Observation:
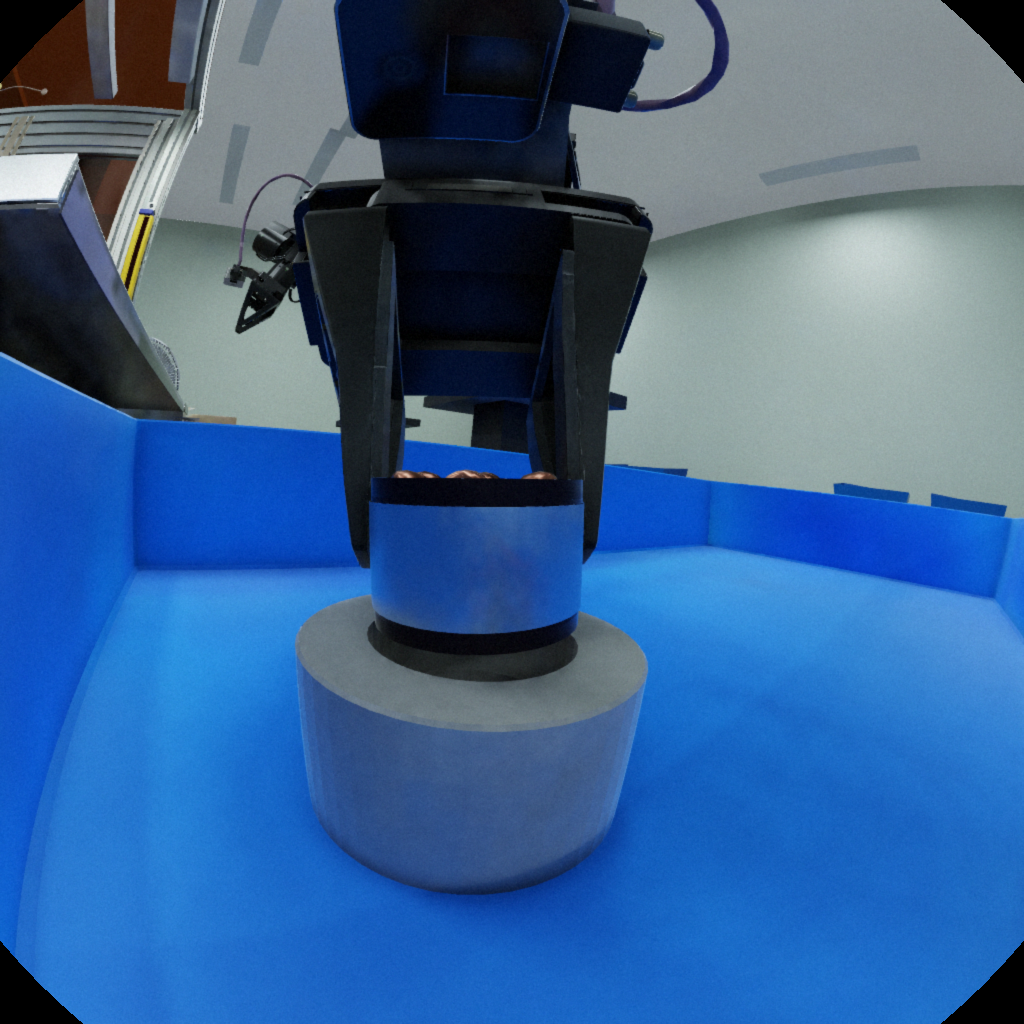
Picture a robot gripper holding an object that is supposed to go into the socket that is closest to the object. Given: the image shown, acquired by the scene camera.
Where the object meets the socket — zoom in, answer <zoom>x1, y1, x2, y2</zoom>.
<zoom>260, 330, 680, 750</zoom>
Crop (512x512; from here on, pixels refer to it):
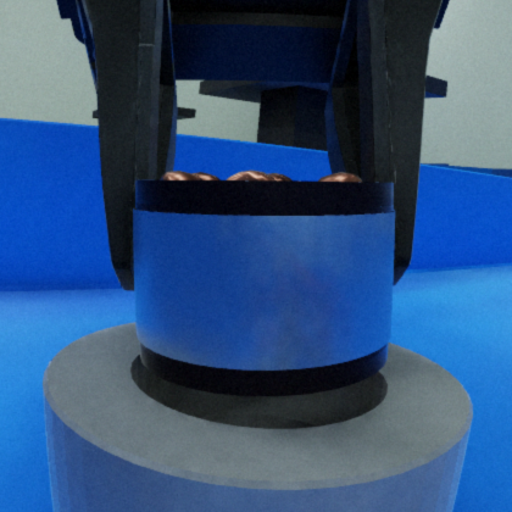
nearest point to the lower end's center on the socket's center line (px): [261, 350]
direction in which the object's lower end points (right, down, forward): [-0.01, 1.00, 0.07]
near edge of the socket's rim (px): [255, 428]
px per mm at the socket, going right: 7.0
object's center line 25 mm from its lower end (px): [264, 173]
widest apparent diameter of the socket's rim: 257 px
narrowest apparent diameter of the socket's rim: 92 px
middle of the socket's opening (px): [259, 372]
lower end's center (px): [263, 350]
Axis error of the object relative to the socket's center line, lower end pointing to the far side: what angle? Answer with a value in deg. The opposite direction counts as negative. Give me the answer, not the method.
-0.8
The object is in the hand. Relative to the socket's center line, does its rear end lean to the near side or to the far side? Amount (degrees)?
far side, 0.8°
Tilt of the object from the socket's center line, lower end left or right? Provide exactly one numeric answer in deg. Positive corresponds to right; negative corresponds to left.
4.3
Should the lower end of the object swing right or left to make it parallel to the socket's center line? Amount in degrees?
left, 4.3°
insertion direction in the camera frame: [-0.09, 0.99, 0.08]
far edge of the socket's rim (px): [262, 335]
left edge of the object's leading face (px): [143, 347]
